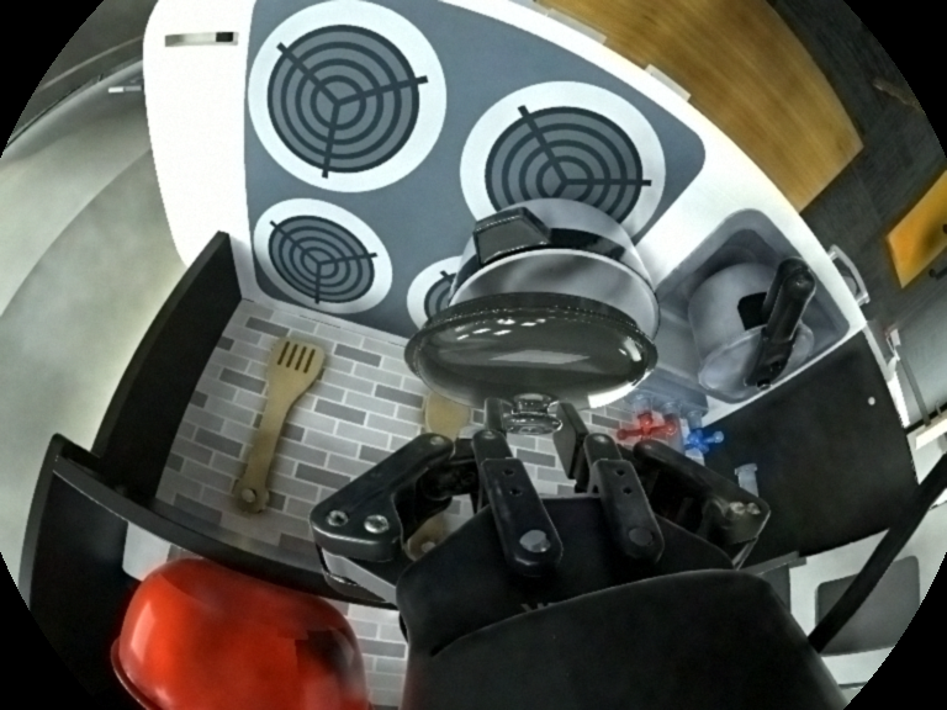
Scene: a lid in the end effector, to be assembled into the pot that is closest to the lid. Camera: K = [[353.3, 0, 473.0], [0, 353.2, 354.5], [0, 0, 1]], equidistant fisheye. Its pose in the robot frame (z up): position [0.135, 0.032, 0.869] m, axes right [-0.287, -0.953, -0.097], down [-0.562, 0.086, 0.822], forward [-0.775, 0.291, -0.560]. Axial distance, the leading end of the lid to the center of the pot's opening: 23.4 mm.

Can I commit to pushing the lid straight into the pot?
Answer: No. Tilt the lid's back end 12° towards the camera, pivoting on its leading end. Move the lid 12 mm right and 17 mm away from the camera. Then push it straight in.
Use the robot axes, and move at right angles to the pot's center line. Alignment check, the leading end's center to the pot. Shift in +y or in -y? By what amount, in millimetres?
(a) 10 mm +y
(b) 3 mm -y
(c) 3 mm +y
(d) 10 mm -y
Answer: d
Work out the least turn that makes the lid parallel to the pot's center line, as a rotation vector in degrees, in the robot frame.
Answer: [2, 12, 0]
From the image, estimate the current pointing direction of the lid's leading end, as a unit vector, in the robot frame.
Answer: [0.21, -0.03, -0.98]
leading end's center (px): [530, 352]
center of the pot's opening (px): [553, 335]
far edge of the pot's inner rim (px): [552, 386]
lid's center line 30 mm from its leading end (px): [530, 411]
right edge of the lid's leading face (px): [641, 350]
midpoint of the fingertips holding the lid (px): [527, 418]
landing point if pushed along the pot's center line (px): [530, 316]
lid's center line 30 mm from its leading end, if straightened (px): [530, 406]
